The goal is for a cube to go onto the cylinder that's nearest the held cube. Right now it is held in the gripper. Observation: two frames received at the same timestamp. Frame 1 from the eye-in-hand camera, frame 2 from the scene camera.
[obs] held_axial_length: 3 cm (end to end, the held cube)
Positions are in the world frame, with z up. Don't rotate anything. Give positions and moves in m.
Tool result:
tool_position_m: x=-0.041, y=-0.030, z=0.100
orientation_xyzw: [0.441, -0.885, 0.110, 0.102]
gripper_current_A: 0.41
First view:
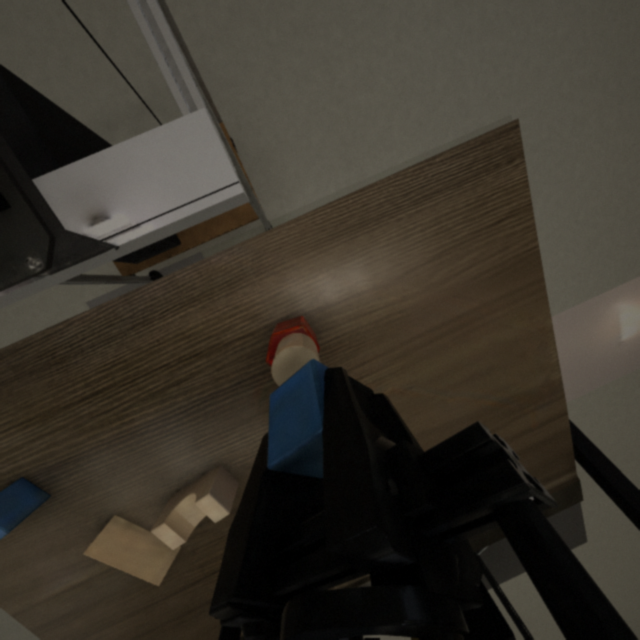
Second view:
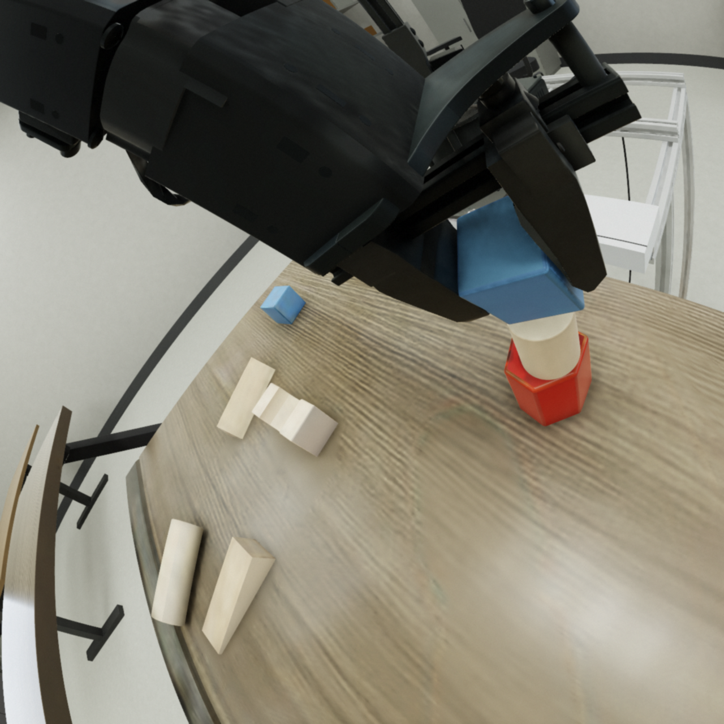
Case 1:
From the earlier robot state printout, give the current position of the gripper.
x=-0.041, y=-0.030, z=0.100
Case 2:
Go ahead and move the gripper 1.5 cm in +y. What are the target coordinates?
x=-0.041, y=-0.015, z=0.100
